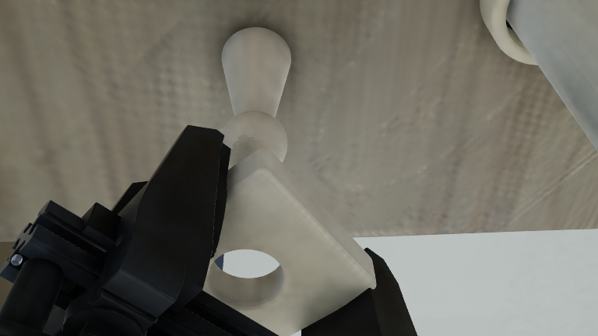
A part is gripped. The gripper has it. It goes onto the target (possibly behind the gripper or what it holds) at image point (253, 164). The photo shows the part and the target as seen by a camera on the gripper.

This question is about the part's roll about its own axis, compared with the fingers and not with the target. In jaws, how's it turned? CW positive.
+9°

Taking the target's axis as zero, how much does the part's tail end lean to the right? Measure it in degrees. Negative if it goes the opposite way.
-1

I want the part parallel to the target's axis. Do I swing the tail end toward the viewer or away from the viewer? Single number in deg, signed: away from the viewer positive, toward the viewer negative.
5

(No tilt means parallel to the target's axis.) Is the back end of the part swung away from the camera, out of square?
No
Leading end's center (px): [248, 250]
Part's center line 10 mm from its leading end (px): [246, 280]
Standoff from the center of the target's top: 33 mm
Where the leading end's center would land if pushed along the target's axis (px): [251, 164]
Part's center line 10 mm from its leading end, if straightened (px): [247, 282]
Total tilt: 5°
